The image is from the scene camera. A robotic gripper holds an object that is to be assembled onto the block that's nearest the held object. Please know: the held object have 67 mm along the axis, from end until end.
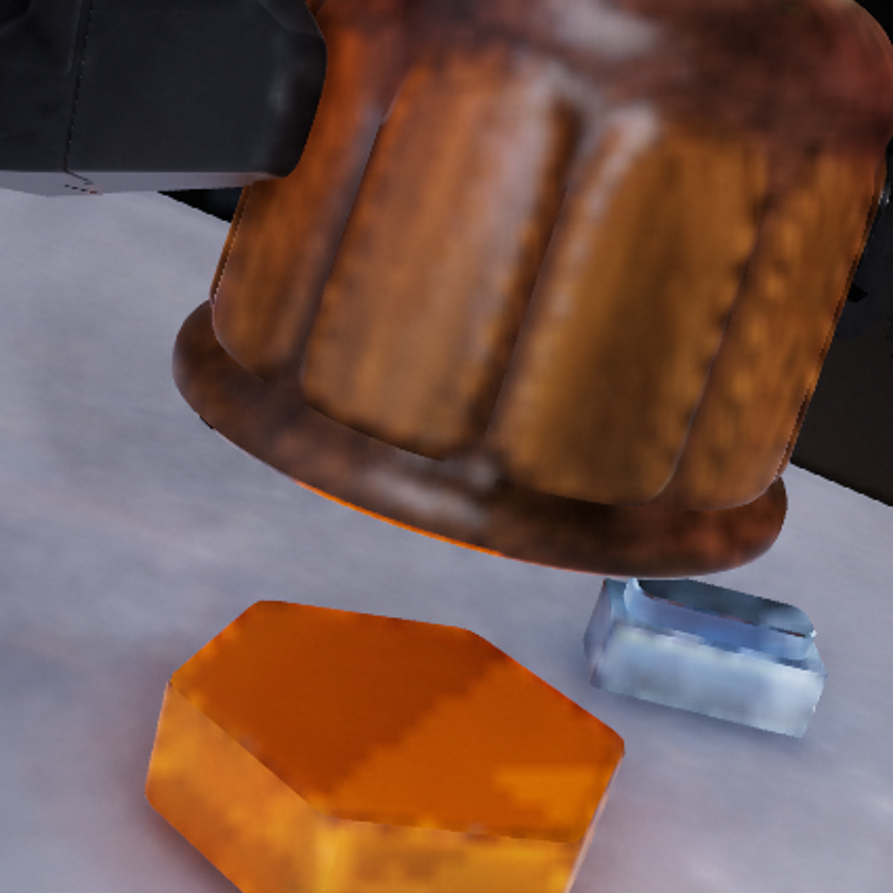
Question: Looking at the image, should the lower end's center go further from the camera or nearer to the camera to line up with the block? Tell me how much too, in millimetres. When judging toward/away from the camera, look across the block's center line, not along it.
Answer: Nearer, 3.5 mm
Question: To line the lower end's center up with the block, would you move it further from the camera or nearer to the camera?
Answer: Nearer
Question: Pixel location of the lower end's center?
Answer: x=478, y=442
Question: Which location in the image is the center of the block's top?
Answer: x=407, y=708
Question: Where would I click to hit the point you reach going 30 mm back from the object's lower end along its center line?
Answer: x=572, y=137
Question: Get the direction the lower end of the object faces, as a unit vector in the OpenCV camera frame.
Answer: [-0.26, 0.82, 0.50]
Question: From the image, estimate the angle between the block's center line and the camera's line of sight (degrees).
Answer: 63 degrees
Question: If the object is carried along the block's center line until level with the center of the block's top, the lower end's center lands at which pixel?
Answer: x=404, y=693
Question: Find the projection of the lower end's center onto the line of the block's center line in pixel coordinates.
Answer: x=482, y=455
